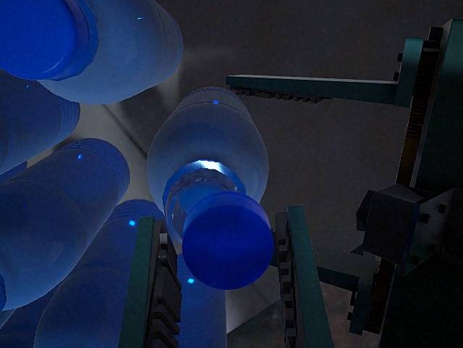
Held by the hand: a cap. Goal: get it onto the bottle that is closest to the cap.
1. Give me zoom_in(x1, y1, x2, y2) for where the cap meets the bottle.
zoom_in(140, 150, 330, 340)
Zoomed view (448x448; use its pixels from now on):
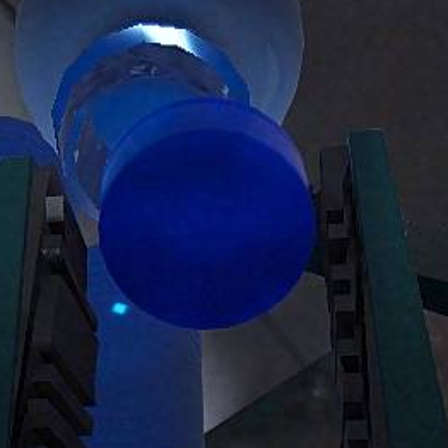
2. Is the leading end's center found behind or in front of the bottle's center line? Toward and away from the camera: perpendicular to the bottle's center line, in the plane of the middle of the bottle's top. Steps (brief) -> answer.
Leading end at [204, 193], bottle at [149, 159]
Gap along the axis ≈ 1.0 mm
Pushed straight on, it lands at [204, 190]
Its miss has a component of 30.5 px away from the viewer
Scale that way ≈ 6.57 px/mm
Offset = 30.5 / 6.57 = 4.6 mm
Answer: behind
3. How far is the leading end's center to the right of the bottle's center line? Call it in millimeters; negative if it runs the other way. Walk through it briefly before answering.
Leading end at [204, 193], bottle at [149, 159]
Gap along the axis ≈ 1.0 mm
Pushed straight on, it lands at [204, 190]
Its miss has a component of 55.3 px to the right
Scale that way ≈ 7.08 px/mm
Offset = 55.3 / 7.08 = 7.8 mm
Answer: 7.8
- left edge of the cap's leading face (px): [100, 192]
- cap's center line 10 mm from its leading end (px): [207, 225]
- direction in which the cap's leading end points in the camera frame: [-0.04, -0.28, 0.96]
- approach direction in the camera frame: [-0.03, -0.27, 0.96]
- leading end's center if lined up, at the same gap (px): [149, 162]
